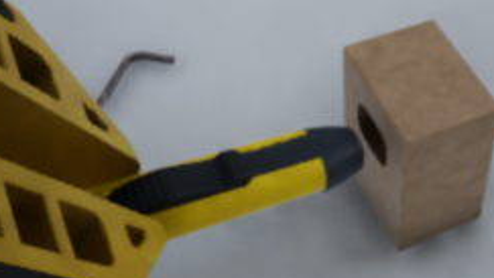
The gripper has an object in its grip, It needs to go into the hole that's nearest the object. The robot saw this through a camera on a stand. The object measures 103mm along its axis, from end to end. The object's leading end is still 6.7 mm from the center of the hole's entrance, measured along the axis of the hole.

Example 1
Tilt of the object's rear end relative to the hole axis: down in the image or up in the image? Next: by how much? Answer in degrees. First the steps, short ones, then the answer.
Leading end at [357, 147]
30 mm back along its center line: [222, 188]
If it were straight, that would be at [223, 195]
The difference has a component of 7.5 px up in the image
At about 4.85 px/mm, that's 7.5 / 4.85 = 1.5 mm
Its rear end leans asin(1.5 / 30) = 3° that way, so its leading end points down in the image
=> 3° up
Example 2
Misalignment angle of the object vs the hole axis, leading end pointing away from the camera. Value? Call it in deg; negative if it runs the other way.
3
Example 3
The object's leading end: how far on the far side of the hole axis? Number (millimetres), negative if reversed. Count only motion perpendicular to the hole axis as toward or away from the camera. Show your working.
Leading end at [357, 147], hole at [371, 134]
Gap along the axis ≈ 6.7 mm
Pushed straight in, it lands at [384, 137]
Its miss has a component of 10.8 px closer to the camera
Scale that way ≈ 1.28 px/mm
Offset = 10.8 / 1.28 = 8.4 mm
=> -8.4
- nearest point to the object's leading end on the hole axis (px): [345, 144]
